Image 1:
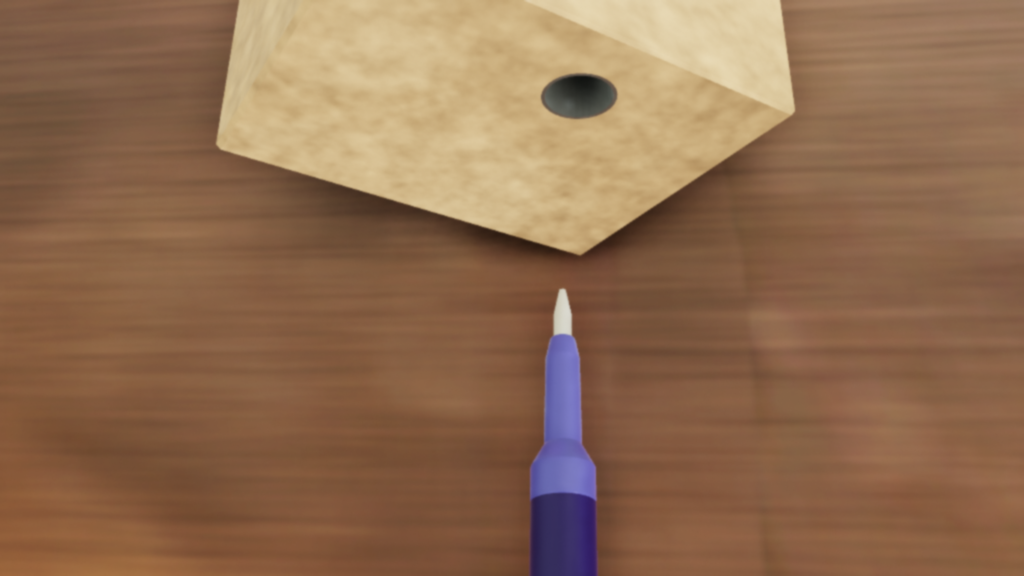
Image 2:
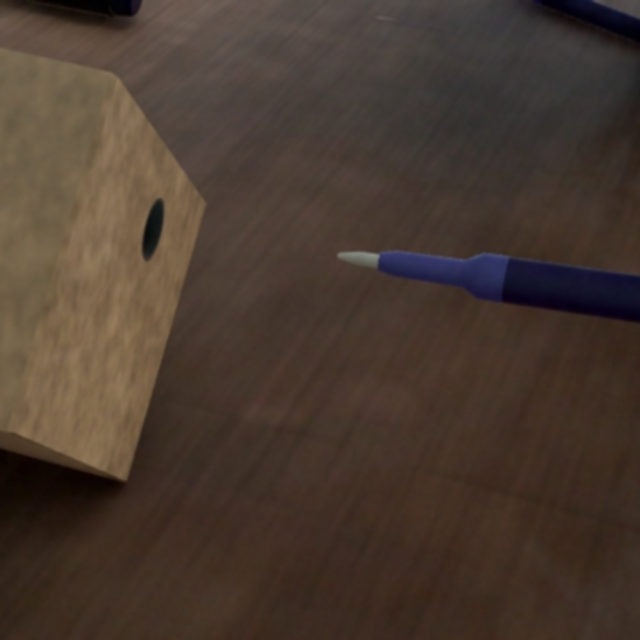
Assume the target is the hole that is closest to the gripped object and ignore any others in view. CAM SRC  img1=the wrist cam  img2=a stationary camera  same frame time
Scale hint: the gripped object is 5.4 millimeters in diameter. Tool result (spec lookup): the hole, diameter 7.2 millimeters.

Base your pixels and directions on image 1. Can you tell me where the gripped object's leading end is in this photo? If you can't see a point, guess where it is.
(562, 290)
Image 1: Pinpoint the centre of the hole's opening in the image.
(579, 96)
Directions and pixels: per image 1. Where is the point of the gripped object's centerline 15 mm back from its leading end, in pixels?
(562, 445)
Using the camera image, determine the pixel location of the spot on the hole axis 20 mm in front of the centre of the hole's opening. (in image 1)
(583, 268)
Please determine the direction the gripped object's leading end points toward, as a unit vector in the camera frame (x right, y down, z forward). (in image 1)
[0.02, -0.86, 0.51]
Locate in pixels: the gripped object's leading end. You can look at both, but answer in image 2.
(338, 255)
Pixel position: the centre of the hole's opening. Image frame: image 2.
(153, 229)
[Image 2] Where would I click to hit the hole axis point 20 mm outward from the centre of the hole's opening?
(308, 266)
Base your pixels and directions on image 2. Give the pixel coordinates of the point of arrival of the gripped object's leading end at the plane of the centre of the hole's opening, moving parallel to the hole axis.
(150, 210)
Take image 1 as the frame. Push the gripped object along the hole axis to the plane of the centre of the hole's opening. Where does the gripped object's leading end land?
(559, 78)
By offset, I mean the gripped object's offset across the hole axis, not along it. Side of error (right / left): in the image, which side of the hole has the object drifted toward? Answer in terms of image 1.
Left
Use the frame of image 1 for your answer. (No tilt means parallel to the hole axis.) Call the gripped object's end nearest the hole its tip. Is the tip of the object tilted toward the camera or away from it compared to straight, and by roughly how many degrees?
Away from the camera, 6°
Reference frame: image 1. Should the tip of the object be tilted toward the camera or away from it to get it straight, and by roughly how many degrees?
Toward the camera, 6°
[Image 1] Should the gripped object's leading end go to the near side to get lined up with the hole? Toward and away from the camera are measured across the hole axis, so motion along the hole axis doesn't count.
no
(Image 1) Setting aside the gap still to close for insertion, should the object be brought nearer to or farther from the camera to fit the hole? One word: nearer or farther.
farther
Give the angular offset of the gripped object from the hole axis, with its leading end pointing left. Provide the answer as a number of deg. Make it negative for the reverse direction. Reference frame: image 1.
0
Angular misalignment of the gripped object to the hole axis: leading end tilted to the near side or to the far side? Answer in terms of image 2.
far side
